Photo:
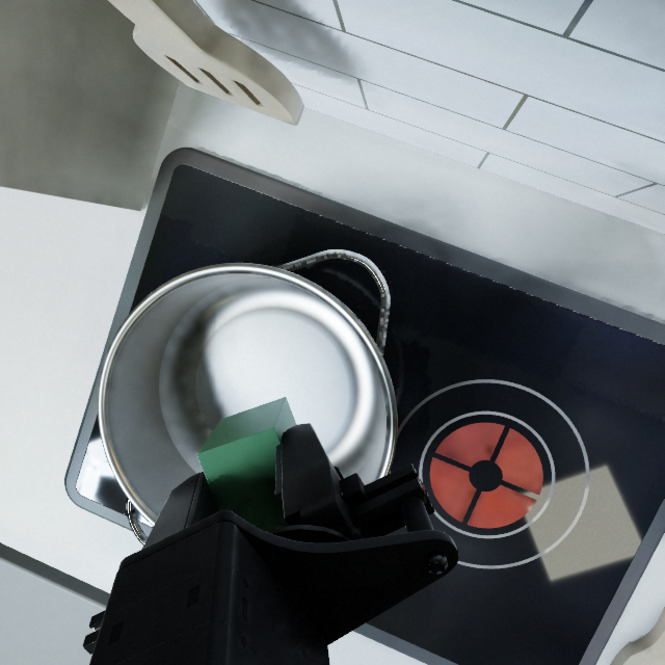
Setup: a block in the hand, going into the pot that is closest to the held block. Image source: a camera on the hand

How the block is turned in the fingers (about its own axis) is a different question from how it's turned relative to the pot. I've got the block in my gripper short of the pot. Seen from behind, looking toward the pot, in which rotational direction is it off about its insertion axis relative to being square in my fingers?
Clockwise
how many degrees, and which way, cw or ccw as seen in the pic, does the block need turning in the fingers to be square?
8° ccw
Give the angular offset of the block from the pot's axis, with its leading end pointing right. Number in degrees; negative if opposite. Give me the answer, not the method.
-7
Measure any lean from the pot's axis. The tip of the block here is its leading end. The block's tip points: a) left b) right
a
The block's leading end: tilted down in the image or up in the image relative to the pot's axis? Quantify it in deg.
1° up
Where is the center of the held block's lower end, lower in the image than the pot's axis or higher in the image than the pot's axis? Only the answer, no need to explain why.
lower
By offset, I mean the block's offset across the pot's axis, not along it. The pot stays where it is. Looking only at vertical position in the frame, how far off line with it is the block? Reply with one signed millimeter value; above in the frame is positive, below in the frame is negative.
-10.9 mm
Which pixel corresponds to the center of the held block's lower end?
(271, 454)
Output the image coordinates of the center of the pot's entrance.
(240, 419)
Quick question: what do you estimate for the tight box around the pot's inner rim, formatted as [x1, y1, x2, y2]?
[104, 271, 388, 557]
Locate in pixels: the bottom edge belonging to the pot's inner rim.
(243, 558)
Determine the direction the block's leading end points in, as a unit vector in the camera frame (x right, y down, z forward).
[0.02, -0.15, 0.99]
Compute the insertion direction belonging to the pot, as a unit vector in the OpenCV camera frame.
[0.15, -0.12, 0.98]
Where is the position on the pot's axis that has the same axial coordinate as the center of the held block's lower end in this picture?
(234, 424)
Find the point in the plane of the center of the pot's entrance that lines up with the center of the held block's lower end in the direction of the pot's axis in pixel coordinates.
(276, 448)
